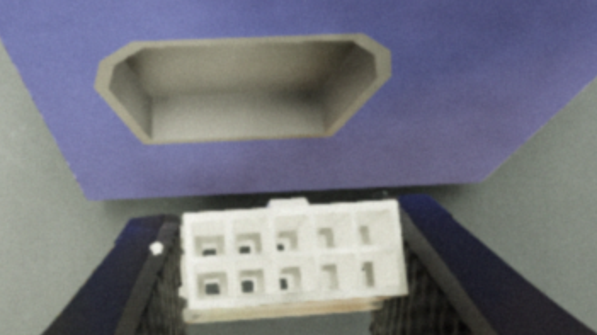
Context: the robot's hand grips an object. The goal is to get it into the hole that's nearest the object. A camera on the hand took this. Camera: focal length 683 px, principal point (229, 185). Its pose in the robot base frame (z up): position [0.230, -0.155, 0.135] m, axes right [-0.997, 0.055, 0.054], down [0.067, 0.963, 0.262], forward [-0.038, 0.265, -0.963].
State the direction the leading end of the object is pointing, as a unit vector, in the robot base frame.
[-0.01, -0.89, -0.46]

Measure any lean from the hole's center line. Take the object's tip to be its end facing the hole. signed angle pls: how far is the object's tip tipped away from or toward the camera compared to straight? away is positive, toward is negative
-7°

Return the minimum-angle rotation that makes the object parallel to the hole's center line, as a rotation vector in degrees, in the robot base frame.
[7, 0, -1]

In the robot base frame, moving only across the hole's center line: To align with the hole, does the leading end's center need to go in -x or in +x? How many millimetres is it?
+x, 3 mm

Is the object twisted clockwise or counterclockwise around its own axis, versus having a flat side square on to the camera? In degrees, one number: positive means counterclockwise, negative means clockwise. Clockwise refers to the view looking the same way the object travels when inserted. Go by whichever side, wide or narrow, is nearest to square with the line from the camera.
-7

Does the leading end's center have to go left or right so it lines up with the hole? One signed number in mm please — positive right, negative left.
-3
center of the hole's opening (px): (242, 96)
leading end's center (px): (278, 215)
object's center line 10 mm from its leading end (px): (285, 299)
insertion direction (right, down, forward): [-0.06, -0.94, 0.33]
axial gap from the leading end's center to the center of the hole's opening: 16 mm
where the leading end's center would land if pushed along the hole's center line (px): (267, 94)
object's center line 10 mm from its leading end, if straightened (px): (285, 298)
